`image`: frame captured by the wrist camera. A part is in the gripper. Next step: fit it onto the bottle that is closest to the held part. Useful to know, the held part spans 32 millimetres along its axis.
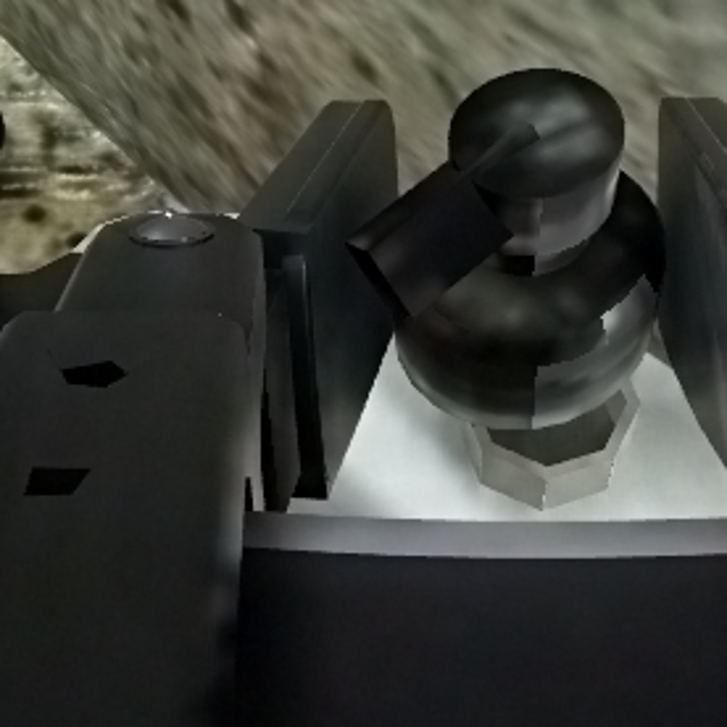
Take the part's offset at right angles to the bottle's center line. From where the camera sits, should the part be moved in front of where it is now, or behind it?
behind
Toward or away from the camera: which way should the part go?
Away from the camera
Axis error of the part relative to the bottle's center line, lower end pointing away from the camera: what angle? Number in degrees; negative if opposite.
0
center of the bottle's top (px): (549, 398)
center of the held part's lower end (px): (524, 322)
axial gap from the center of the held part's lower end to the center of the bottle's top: 19.1 mm
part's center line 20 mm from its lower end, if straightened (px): (535, 203)
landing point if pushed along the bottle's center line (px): (515, 410)
